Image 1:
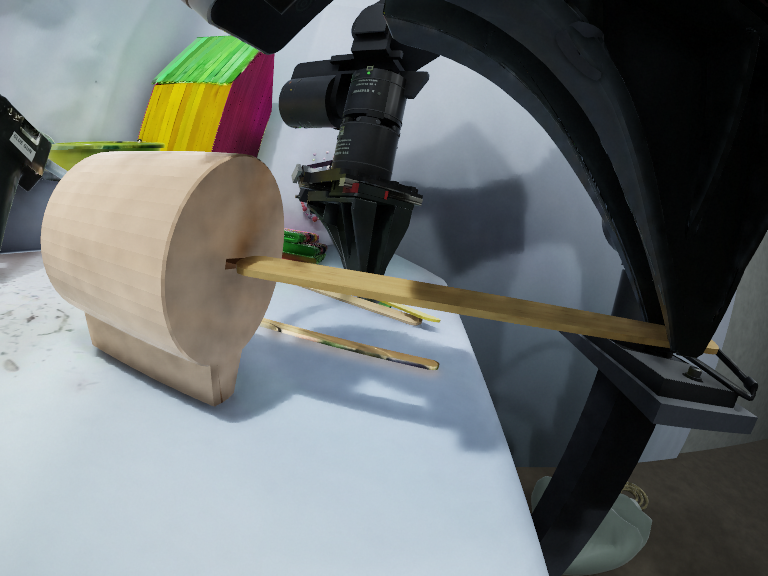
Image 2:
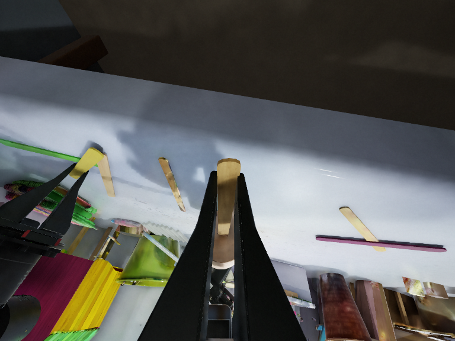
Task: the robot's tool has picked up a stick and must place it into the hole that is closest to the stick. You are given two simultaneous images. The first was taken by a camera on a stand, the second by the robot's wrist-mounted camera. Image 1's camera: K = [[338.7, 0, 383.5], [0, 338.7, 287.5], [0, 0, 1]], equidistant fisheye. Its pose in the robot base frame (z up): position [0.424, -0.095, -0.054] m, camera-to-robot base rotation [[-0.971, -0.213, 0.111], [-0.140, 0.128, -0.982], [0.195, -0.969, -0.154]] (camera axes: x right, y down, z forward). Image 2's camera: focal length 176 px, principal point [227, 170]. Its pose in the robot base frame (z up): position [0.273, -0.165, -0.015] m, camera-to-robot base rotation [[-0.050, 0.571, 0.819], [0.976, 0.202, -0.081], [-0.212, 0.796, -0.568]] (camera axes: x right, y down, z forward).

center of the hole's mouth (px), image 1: [237, 263]
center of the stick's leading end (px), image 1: [240, 262]
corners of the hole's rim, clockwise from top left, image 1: [226, 258], [249, 257], [248, 267], [224, 269]
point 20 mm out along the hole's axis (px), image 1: [306, 278]
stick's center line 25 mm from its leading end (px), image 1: [329, 278]
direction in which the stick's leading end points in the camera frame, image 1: [-0.98, -0.17, 0.12]
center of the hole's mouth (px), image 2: [222, 233]
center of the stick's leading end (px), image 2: [223, 234]
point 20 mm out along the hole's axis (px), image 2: [223, 228]
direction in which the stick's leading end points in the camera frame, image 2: [-0.04, 0.53, 0.84]
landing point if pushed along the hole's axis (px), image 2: [223, 234]
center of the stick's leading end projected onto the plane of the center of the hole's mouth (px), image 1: [237, 262]
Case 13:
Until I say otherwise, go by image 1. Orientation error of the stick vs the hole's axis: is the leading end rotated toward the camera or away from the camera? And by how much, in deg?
0 deg
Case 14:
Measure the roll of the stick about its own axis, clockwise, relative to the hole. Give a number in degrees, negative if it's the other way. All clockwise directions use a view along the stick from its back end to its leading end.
-15
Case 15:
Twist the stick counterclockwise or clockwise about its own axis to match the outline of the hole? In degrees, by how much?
15 deg clockwise
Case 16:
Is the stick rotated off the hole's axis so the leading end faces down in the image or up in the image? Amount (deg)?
3 deg down
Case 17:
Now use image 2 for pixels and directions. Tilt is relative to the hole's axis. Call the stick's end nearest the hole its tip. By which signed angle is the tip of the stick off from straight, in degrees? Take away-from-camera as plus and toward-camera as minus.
+3°
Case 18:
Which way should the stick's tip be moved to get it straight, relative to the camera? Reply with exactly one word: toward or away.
toward
